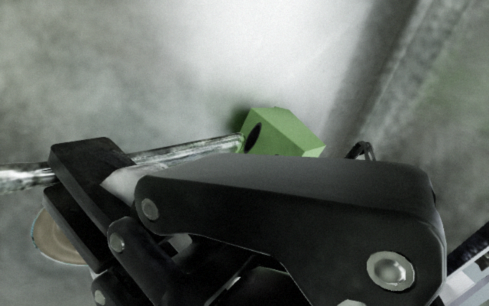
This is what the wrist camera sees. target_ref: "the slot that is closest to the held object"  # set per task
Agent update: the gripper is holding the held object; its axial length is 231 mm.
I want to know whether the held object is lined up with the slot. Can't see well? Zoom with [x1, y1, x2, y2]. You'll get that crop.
[150, 60, 330, 240]
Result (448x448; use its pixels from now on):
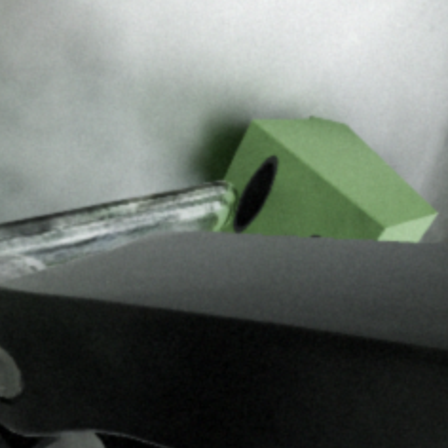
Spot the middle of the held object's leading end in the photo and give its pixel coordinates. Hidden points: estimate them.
[231, 213]
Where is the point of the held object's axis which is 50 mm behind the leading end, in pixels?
[82, 236]
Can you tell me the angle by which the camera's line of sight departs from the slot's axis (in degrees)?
38°
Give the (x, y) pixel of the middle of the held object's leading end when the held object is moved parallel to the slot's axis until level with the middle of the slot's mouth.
[268, 207]
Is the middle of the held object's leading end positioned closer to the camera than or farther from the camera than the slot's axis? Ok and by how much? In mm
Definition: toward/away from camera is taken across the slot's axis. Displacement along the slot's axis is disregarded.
closer, 4 mm
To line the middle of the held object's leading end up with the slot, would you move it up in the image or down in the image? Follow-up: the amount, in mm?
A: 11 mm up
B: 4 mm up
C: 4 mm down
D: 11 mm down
B
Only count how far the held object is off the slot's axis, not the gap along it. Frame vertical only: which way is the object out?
Toward the bottom
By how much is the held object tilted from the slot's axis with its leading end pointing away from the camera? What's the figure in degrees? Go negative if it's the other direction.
1
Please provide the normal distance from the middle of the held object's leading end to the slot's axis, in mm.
6 mm
